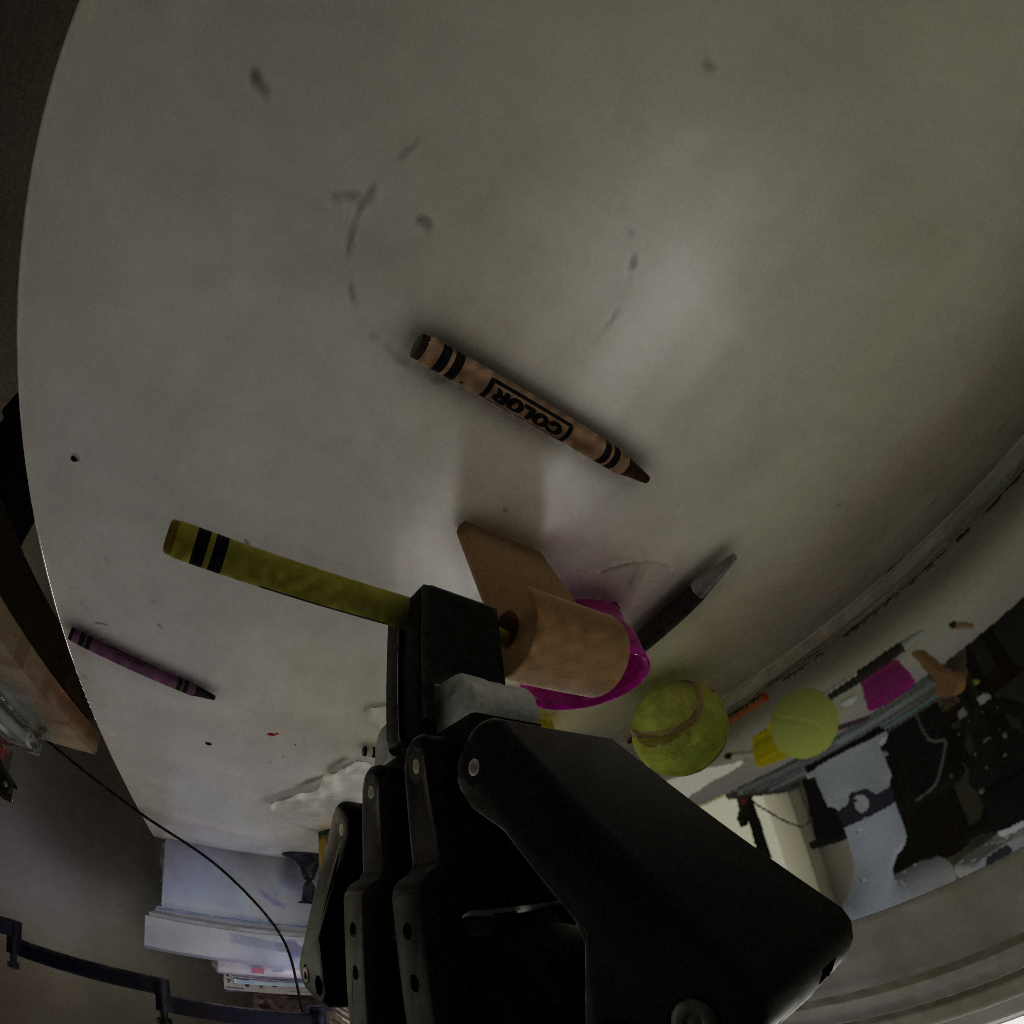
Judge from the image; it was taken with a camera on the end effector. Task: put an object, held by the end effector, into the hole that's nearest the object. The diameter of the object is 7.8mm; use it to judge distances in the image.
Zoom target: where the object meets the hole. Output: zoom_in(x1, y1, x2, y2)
zoom_in(460, 580, 570, 690)
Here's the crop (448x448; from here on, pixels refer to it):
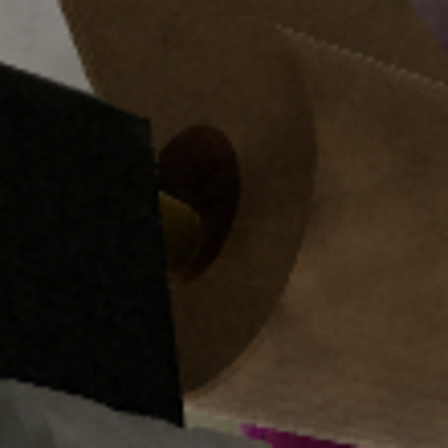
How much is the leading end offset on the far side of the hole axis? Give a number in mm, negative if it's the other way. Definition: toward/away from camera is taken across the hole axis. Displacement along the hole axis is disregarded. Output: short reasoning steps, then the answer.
Leading end at [187, 242], hole at [186, 205]
Gap along the axis ≈ 1.0 mm
Pushed straight in, it lands at [198, 245]
Its miss has a component of 23.2 px toward the camera
Scale that way ≈ 8.66 px/mm
Offset = 23.2 / 8.66 = 2.7 mm
So: -2.7
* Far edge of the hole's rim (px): [140, 193]
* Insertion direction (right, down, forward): [0.78, 0.35, 0.51]
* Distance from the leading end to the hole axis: 3.6 mm
